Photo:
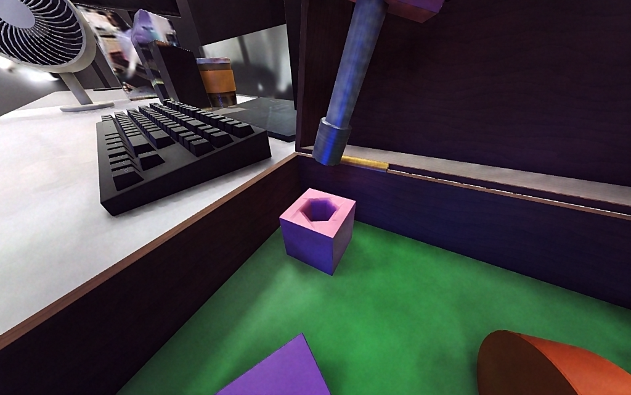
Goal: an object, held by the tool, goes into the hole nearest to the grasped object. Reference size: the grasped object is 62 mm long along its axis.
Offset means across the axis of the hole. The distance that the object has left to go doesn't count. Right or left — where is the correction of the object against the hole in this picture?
Left
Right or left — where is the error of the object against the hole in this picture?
Right
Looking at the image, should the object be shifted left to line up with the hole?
Yes
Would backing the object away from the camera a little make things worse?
Yes
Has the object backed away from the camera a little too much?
Yes
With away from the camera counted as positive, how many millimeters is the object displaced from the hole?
3.1 mm
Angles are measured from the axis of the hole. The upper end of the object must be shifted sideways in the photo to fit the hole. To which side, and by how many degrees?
Left, 15.8°
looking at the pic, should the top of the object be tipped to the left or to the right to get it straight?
left
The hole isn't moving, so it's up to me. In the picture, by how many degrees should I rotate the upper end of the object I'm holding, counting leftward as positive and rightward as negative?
15.8°
